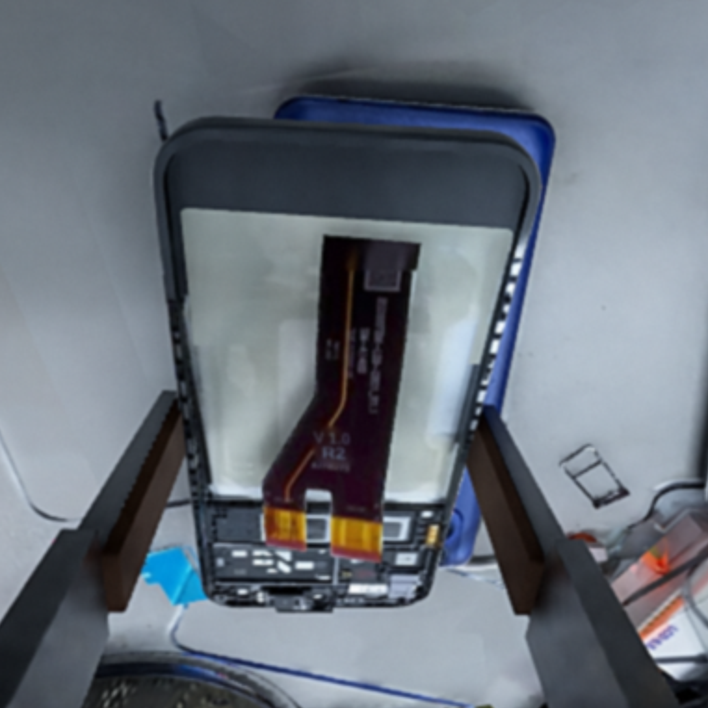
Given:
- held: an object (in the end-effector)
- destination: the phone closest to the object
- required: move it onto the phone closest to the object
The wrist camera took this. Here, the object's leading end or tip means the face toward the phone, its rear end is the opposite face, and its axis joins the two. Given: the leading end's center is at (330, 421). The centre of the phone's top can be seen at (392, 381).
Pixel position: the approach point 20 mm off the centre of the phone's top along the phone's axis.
(403, 424)

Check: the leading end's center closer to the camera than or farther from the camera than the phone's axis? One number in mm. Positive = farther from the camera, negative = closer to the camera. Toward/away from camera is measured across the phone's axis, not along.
-3.3

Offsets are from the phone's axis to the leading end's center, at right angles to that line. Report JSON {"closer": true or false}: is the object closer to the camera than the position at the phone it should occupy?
{"closer": true}

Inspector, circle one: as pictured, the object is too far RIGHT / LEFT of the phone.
Left

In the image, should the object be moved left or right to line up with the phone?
Right

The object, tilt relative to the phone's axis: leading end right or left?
right

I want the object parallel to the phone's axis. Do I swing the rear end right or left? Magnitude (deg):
right, 5°

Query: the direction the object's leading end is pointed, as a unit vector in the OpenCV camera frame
[-0.03, -0.51, 0.86]

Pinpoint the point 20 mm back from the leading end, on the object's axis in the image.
(328, 487)

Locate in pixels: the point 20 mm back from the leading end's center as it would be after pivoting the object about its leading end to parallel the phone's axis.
(333, 476)

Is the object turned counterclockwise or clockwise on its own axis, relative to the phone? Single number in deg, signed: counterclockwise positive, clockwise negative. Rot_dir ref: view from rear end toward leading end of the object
0

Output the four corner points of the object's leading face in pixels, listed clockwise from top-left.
(152, 103), (544, 135), (424, 589), (207, 586)

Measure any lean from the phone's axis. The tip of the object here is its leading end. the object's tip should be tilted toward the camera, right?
no

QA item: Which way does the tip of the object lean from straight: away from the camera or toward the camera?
The tip leans 9° toward the camera.

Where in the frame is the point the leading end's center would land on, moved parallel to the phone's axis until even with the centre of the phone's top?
(328, 382)
